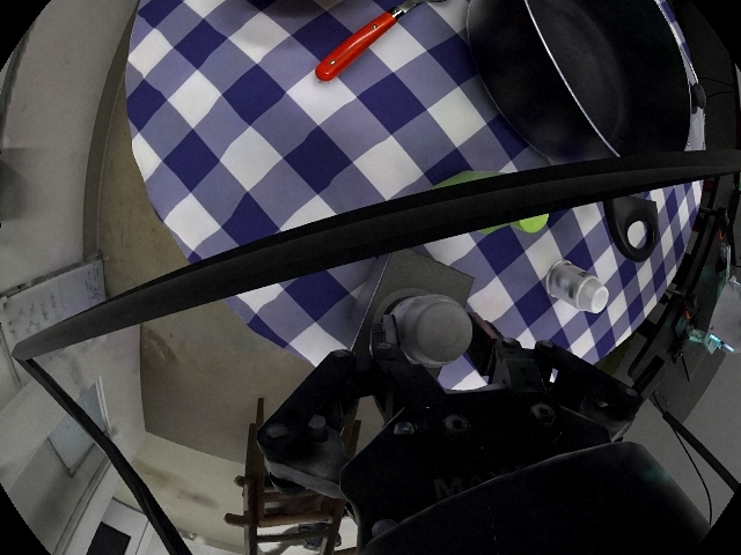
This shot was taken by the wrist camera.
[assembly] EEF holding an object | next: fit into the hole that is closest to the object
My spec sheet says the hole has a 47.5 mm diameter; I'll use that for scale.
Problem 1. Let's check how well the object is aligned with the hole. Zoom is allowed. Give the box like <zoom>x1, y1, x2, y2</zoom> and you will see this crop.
<zoom>330, 250, 480, 400</zoom>
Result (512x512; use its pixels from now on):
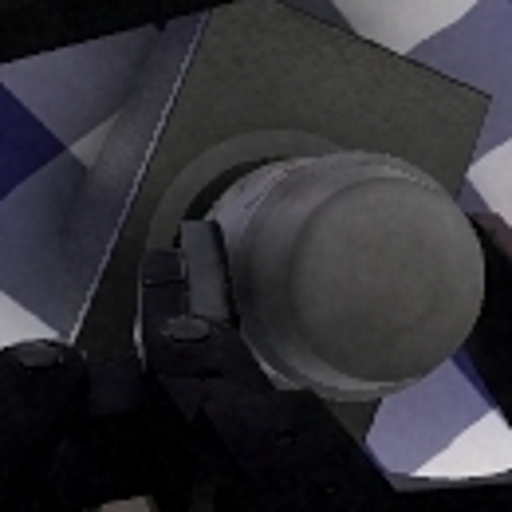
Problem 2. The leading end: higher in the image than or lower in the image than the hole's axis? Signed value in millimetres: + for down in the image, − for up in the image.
+0.6
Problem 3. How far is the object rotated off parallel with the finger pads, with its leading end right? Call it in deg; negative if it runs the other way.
-0.4
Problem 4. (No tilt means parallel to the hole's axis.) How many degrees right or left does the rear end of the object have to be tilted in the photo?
5.2° right.
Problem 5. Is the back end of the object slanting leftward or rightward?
It slants leftward.
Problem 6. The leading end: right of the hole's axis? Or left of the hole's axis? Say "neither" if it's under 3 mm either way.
neither
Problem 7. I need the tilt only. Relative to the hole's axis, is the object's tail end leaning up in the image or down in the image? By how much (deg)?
Up, 1.3 degrees
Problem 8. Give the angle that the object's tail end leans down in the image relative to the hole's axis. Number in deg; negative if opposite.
-1.3
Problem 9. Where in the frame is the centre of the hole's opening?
[279, 264]
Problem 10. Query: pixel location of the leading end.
[304, 269]
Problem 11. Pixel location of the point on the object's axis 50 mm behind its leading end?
[359, 276]
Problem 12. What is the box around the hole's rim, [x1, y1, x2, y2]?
[171, 156, 382, 372]
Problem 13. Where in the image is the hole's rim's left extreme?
[171, 266]
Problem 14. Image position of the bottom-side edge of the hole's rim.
[279, 372]
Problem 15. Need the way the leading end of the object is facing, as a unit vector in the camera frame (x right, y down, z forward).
[0.00, 0.15, 0.99]
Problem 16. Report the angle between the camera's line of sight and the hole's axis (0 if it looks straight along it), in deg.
13.9 degrees
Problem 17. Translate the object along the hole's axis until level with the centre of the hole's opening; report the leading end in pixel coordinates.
[289, 267]
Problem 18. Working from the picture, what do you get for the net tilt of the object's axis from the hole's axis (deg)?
5.4 degrees
